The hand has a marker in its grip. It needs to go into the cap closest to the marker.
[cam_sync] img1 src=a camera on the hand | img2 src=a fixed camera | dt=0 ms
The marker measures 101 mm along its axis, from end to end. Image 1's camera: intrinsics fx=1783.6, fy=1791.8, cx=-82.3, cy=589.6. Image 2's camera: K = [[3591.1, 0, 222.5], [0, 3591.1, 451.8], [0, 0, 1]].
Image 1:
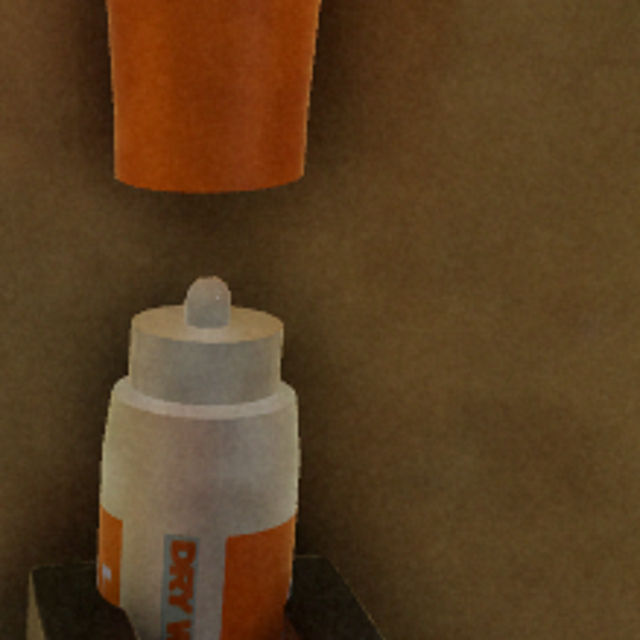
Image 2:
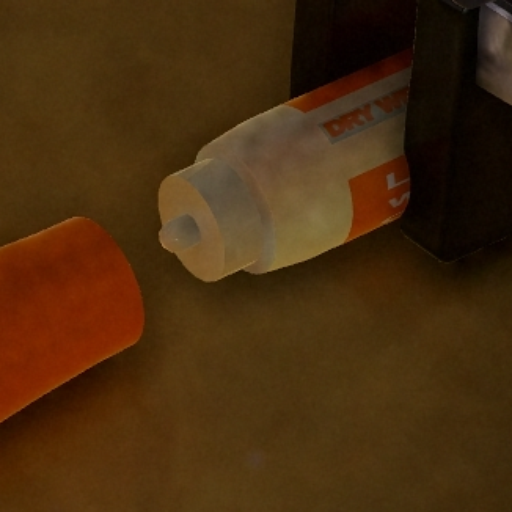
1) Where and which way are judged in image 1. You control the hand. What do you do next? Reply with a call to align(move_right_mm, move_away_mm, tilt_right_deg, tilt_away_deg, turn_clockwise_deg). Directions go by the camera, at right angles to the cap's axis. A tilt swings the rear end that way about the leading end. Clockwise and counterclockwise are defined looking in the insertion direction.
align(-0.3, 1.6, 2, 1, 0)
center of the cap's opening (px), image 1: [208, 173]
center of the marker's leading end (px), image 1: [209, 277]
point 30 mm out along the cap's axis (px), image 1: [200, 512]
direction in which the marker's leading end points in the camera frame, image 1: [-0.01, -0.92, -0.40]
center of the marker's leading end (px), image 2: [162, 241]
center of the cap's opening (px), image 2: [101, 281]
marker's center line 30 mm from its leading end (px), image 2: [376, 145]
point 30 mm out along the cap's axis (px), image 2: [314, 180]
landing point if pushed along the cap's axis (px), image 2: [102, 270]
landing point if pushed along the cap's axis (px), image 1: [212, 177]
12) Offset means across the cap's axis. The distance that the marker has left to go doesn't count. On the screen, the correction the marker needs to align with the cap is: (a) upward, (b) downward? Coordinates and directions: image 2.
(b) downward
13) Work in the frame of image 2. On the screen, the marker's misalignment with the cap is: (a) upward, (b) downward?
(a) upward
